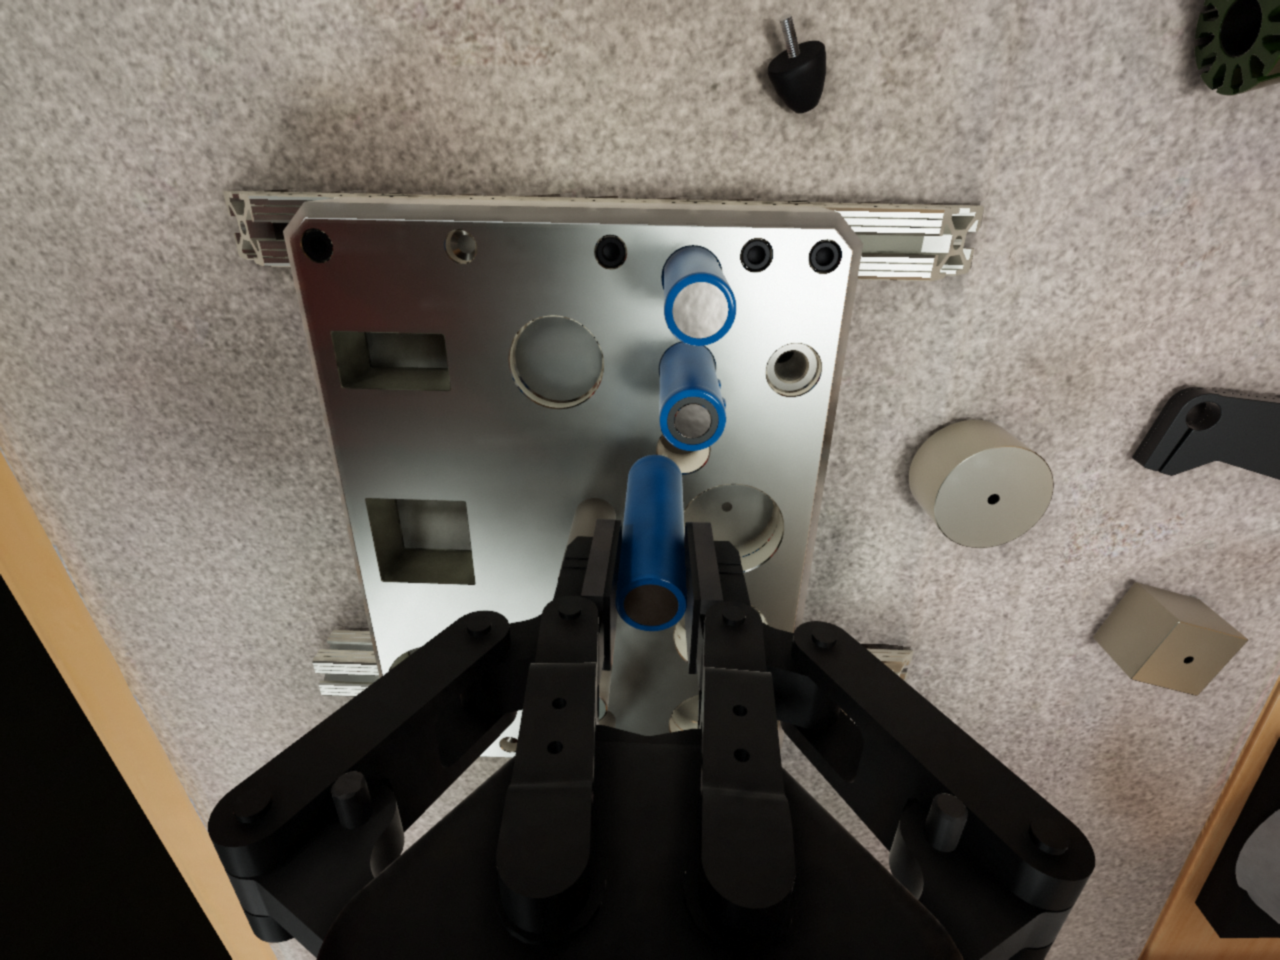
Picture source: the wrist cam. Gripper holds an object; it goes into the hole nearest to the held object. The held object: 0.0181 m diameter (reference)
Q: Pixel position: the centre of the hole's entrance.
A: [683, 450]

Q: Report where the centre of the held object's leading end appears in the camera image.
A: [655, 477]

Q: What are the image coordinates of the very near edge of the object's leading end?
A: [654, 453]

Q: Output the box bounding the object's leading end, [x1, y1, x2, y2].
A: [628, 453, 682, 499]

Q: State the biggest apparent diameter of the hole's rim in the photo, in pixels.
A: 52 px

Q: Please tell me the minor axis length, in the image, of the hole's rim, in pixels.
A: 47 px

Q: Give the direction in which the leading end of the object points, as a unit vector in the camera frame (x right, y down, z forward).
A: [0.04, -0.51, 0.86]

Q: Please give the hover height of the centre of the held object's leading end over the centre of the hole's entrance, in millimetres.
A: 16 mm

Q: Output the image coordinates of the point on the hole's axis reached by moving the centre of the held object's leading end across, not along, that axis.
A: [684, 469]

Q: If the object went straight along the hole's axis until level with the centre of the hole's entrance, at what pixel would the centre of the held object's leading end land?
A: [655, 457]

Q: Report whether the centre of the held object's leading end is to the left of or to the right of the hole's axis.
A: Left

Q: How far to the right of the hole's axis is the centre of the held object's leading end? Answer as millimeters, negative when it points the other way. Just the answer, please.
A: -10

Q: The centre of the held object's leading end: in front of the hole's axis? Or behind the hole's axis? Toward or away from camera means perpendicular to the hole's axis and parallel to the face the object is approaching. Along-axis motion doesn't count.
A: Behind

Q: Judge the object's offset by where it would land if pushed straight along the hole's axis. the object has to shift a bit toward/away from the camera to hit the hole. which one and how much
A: toward, 3 mm

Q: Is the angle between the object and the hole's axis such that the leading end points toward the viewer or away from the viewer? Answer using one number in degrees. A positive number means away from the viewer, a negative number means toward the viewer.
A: -4
